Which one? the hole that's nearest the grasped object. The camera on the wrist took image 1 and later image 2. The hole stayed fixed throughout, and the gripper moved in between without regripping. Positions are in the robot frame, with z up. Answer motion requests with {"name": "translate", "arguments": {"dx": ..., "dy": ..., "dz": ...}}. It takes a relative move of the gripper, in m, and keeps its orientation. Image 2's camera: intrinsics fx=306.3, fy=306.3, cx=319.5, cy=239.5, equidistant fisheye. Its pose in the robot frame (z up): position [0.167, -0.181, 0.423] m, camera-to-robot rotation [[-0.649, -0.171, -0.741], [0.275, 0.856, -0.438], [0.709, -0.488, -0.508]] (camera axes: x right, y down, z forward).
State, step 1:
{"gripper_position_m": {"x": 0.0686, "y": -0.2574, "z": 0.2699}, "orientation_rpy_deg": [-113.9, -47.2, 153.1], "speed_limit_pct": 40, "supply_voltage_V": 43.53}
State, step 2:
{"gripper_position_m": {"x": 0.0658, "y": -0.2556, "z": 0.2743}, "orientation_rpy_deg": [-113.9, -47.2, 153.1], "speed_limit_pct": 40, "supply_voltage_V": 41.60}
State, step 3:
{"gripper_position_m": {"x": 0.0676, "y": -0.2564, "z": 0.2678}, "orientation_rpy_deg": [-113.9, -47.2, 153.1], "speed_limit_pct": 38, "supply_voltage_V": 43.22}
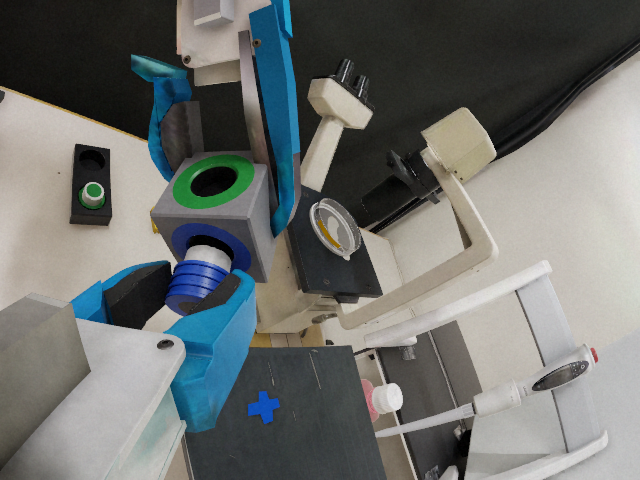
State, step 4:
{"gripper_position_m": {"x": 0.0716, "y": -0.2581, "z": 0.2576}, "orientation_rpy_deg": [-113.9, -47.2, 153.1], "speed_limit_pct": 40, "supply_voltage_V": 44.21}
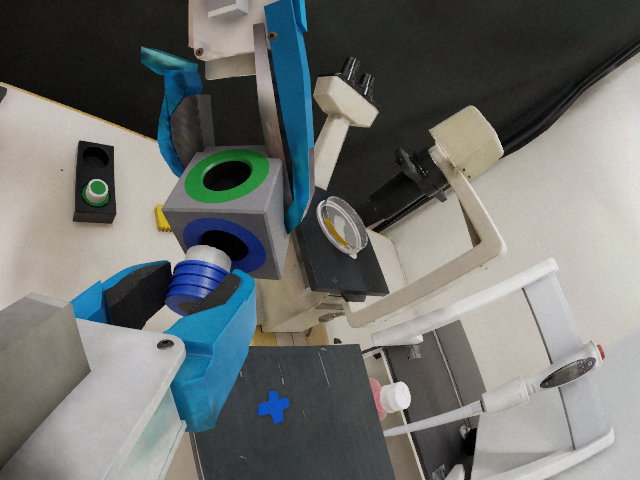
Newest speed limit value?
40%
